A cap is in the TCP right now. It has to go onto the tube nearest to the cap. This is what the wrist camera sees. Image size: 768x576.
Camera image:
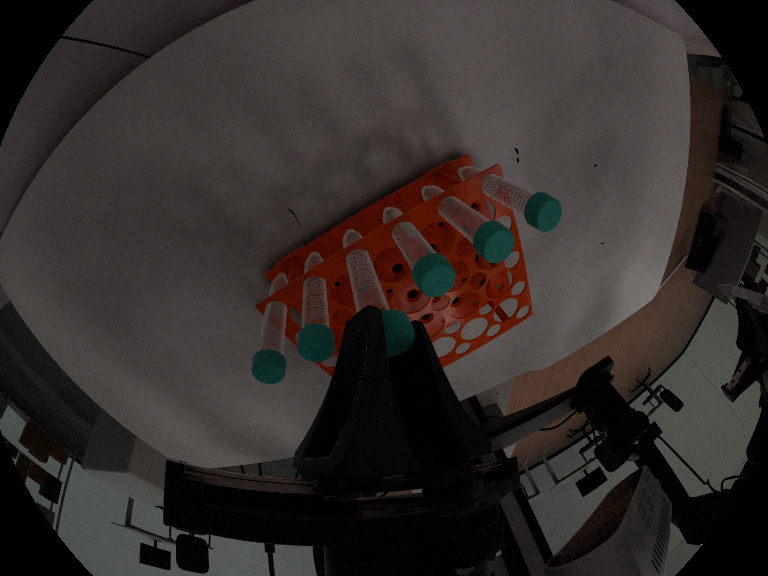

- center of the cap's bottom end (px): (388, 327)
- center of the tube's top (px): (374, 315)
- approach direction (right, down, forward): [-0.21, -0.54, 0.81]
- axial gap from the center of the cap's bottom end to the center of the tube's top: 11.6 mm
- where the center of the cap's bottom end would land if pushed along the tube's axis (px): (383, 312)
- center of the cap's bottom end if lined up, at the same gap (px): (378, 330)
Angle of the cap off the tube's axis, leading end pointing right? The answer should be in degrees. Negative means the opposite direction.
-5
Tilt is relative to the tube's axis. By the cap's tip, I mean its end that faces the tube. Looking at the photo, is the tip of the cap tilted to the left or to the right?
To the left.
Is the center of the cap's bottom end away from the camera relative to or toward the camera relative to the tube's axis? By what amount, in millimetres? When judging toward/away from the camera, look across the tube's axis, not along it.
0.1 mm toward
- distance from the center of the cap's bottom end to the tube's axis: 4.7 mm
